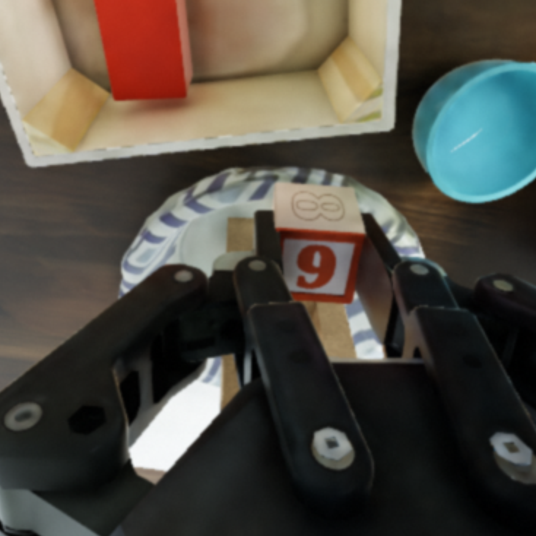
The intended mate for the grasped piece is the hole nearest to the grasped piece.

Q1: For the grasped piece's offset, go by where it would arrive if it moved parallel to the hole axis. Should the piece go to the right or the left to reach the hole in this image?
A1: The left
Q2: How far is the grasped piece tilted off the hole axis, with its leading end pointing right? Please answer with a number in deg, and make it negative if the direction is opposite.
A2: 0.8
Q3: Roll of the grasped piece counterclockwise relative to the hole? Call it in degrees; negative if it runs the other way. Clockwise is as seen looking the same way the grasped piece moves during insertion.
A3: -3.2
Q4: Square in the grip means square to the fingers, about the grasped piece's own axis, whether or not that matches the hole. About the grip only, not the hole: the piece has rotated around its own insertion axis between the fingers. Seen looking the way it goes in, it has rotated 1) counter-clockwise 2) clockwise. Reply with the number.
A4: 2
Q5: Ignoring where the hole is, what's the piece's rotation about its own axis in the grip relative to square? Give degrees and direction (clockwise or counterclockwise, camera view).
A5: 2.9° clockwise
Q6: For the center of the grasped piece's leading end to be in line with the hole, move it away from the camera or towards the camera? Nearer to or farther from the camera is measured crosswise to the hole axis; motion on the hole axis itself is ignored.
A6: Away
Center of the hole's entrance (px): (284, 327)
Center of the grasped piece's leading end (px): (307, 272)
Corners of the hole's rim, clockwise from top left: (247, 298), (316, 301), (327, 360), (248, 357)
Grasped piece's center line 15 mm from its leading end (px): (312, 239)
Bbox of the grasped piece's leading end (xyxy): [267, 244, 352, 304]
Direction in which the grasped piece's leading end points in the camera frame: [-0.04, 0.86, 0.51]
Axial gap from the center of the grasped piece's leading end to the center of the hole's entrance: 0.033 m
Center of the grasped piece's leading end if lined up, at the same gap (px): (294, 265)
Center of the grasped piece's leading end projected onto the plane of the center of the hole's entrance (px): (296, 334)
